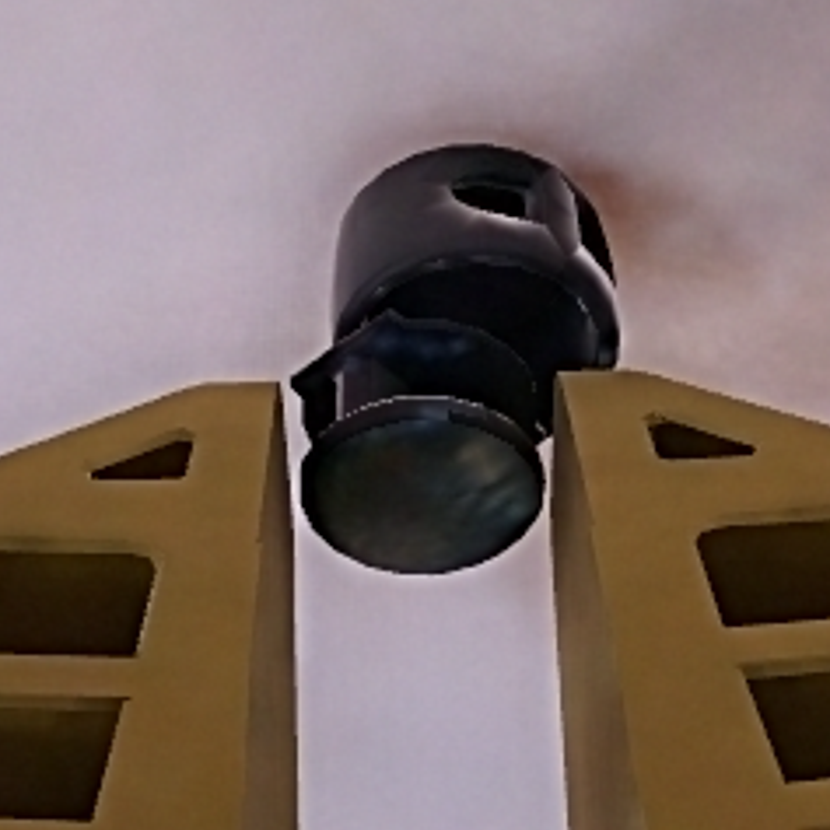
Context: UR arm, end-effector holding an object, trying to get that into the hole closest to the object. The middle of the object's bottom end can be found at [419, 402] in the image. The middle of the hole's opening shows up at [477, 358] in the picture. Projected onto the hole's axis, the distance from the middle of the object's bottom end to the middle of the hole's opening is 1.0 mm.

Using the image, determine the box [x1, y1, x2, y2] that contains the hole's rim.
[358, 266, 594, 442]

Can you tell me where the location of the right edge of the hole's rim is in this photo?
[597, 352]

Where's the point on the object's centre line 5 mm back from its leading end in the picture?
[421, 466]

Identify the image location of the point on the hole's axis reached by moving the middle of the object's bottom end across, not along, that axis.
[477, 370]

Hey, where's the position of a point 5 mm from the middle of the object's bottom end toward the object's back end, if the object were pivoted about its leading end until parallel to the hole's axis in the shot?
[420, 464]

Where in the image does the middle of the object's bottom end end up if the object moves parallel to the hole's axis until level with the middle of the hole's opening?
[418, 391]

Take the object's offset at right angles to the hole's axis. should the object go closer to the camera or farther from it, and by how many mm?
closer to the camera, 2.3 mm

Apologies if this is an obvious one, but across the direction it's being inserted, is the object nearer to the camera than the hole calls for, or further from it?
further

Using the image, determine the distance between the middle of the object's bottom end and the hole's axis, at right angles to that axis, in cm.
0.41 cm
